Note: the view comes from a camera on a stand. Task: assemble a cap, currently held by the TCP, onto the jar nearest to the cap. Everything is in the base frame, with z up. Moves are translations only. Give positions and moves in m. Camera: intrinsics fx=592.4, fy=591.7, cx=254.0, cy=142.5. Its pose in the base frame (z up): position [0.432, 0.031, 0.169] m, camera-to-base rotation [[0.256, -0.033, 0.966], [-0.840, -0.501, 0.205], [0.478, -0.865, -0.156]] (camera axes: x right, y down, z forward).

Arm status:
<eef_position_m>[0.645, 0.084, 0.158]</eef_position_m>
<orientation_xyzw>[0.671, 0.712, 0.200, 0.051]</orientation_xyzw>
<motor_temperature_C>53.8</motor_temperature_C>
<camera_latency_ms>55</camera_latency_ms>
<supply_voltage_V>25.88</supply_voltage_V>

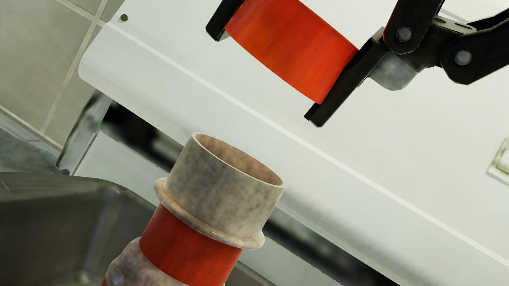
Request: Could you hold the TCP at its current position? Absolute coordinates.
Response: [0.645, 0.084, 0.158]
